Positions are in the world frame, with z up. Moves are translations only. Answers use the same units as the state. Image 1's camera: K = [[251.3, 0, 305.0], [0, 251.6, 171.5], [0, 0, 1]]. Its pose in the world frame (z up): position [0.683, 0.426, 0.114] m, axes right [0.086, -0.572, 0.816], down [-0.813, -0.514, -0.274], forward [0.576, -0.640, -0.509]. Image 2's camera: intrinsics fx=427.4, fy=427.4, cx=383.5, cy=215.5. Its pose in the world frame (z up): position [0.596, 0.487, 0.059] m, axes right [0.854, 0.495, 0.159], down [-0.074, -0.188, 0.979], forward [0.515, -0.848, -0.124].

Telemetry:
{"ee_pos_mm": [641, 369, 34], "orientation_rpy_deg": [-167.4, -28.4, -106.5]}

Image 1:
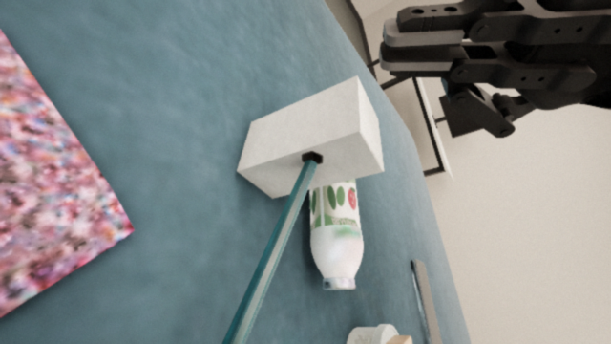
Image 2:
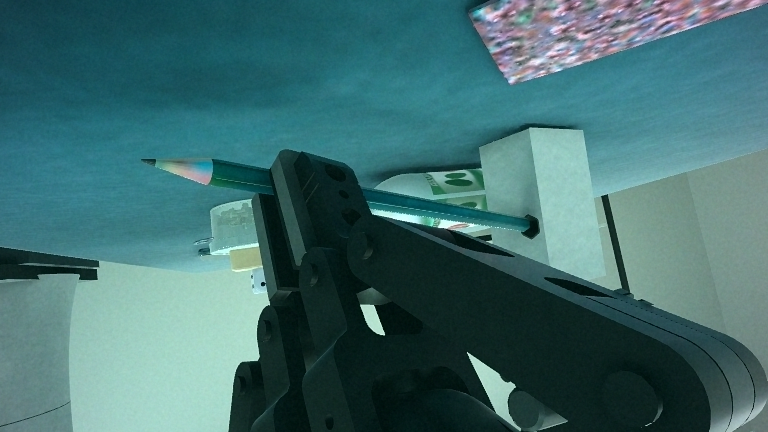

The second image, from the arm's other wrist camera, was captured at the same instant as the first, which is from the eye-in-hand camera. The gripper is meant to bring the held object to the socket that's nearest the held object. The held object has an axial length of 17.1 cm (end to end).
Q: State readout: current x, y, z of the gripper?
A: [641, 369, 34]
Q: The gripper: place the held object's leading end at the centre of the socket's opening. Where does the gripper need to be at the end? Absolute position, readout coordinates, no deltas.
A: [643, 371, 36]
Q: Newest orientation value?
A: [-167.4, -28.4, -106.5]
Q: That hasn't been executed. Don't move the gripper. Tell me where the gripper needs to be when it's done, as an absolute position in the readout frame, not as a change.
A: [641, 369, 34]
